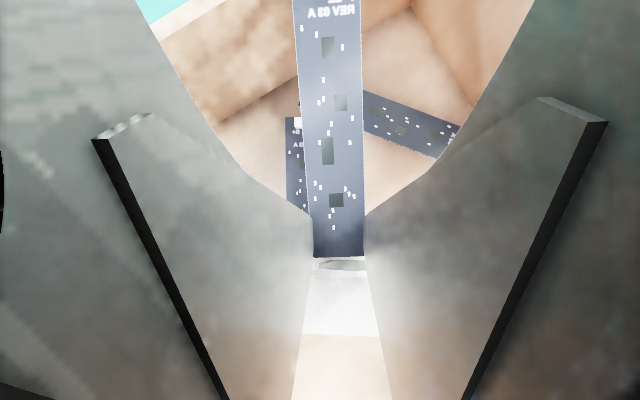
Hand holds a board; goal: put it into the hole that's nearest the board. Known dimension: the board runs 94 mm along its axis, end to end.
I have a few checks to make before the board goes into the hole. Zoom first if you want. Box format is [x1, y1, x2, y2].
[230, 70, 490, 330]
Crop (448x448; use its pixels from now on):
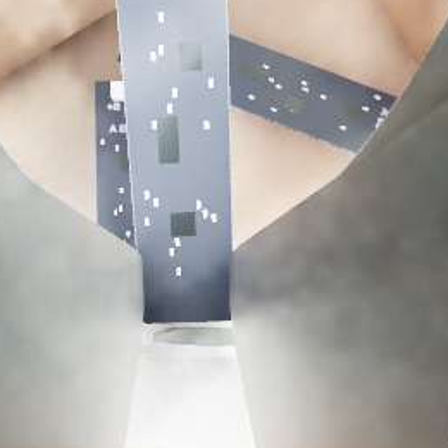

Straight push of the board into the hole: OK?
Not yet. Swing the board's tail end 4° to the right and 2° nearer to the camera, pivoting on its leading end. Move the board 7.3 mm to the right. Then push it straight in.

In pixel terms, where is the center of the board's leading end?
[188, 321]

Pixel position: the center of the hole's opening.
[221, 336]

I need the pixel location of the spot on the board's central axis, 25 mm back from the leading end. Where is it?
[182, 209]

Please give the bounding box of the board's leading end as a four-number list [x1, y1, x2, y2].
[142, 319, 234, 324]

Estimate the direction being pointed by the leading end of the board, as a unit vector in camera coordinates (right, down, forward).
[0.06, 0.96, 0.29]

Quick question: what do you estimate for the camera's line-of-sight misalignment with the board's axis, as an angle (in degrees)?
63

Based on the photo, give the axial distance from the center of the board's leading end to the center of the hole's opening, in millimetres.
2.7

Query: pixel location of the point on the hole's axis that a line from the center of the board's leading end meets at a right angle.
[222, 325]

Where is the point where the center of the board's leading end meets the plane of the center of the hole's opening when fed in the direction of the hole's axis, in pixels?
[187, 332]

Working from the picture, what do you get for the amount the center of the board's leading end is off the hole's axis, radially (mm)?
7.3
